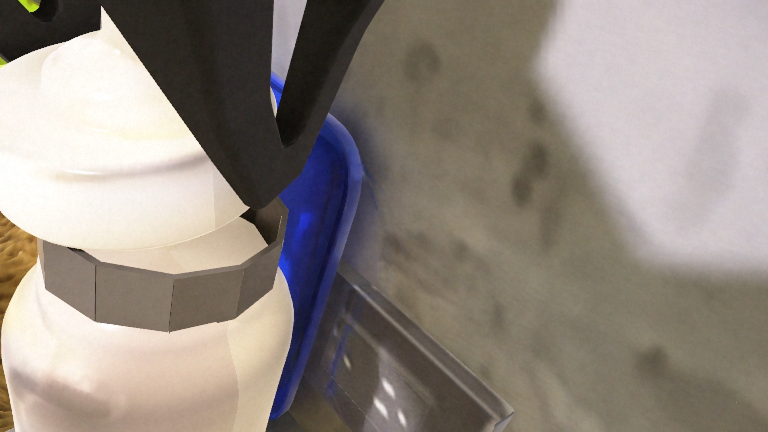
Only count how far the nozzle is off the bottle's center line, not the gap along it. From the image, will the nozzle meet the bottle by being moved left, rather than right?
No
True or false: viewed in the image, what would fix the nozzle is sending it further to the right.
True
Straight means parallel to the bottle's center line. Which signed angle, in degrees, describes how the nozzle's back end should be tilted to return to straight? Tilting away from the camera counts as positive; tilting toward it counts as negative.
+8°
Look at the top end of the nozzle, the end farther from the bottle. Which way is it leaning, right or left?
Left
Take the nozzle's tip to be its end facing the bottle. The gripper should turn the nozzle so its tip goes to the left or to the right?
So the tip goes to the left.
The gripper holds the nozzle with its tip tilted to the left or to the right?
The tip is tilted to the right.
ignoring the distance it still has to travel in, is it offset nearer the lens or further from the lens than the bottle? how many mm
further from the lens, 6.4 mm
